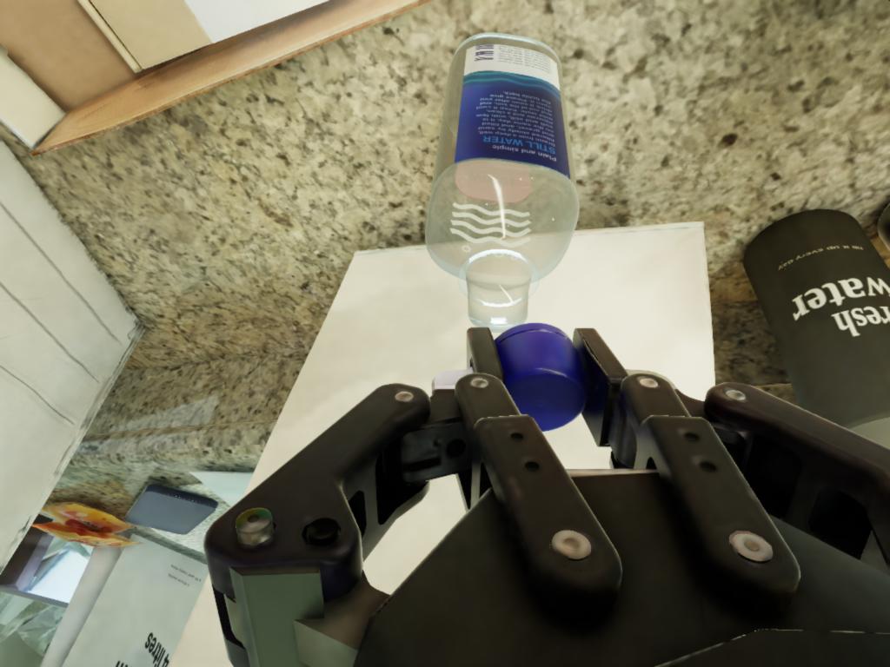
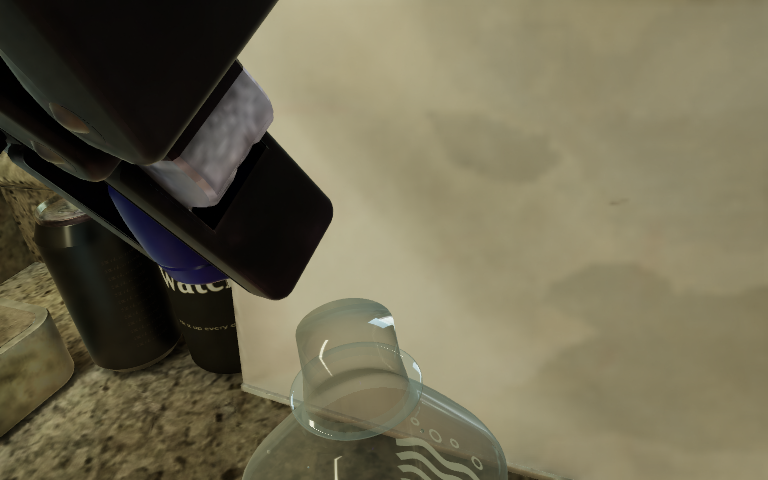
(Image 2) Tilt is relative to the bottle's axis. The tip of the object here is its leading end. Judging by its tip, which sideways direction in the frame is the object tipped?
Right
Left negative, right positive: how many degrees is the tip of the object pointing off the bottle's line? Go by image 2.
13°
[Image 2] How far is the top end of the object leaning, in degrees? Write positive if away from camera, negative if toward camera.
-4°
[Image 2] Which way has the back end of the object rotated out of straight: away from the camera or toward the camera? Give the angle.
Toward the camera, 4°
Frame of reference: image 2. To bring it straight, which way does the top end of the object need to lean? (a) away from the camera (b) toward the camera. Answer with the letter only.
a
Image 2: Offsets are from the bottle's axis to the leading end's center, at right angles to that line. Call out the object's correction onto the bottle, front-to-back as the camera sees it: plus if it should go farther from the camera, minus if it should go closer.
+2.1 mm
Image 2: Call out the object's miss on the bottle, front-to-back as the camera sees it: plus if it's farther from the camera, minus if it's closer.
-2.1 mm
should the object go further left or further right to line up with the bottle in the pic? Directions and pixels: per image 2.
further right
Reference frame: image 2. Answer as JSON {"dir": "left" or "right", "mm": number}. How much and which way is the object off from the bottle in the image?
{"dir": "left", "mm": 18.3}
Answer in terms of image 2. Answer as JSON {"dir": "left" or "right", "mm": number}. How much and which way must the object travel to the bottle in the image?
{"dir": "right", "mm": 18.3}
